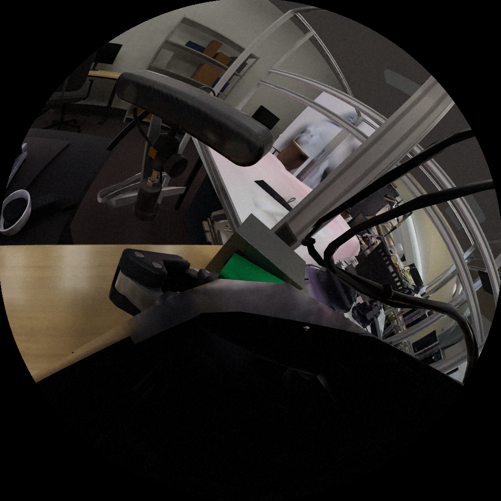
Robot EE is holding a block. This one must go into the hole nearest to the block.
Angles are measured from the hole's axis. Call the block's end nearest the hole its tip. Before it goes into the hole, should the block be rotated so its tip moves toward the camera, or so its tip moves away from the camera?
It should be rotated so its tip moves toward the camera.
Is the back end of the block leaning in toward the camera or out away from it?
toward
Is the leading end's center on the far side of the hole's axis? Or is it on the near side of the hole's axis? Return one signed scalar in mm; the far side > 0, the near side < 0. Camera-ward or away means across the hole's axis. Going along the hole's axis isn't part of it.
-2.2
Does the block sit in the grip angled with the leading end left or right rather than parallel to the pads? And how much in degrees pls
Hard to tell from this view: somewhere between 4° left and 31° right. A closer look or another angle would help.
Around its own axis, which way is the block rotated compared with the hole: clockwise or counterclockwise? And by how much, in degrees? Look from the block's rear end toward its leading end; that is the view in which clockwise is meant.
12° counterclockwise
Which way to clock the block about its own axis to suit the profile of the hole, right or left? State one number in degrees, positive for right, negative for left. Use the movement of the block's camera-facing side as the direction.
12
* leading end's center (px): (254, 276)
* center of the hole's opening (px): (252, 275)
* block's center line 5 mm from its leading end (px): (252, 279)
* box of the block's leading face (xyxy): [224, 252, 285, 298]
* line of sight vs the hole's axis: 44°
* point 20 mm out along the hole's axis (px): (246, 287)
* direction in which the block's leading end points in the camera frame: [0.29, -0.49, 0.82]
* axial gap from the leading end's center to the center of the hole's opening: 2.5 mm
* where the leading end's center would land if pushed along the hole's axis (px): (254, 275)
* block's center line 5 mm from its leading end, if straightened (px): (252, 279)
